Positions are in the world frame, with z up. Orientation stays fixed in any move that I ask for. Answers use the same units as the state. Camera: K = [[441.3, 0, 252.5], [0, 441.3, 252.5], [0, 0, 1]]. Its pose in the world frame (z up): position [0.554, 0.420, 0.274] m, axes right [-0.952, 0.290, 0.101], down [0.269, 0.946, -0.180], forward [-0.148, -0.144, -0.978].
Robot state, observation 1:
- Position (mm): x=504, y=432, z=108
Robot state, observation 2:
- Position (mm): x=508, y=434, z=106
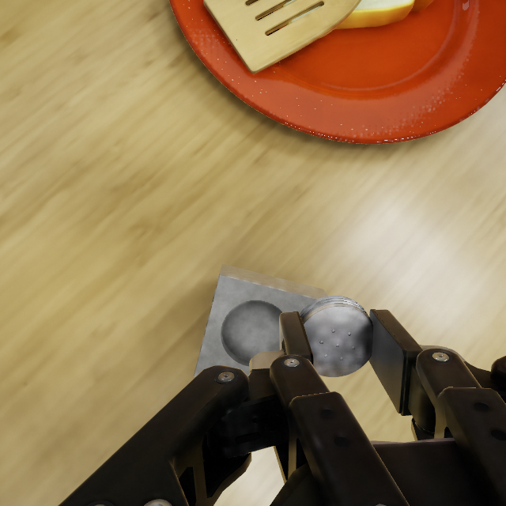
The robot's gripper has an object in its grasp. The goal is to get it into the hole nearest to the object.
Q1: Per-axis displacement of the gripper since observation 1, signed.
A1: x=4, y=2, z=-2

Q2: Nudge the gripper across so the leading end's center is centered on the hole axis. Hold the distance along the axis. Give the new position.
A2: x=539, y=438, z=99

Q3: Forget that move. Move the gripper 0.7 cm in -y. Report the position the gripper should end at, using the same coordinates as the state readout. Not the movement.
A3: x=508, y=427, z=106
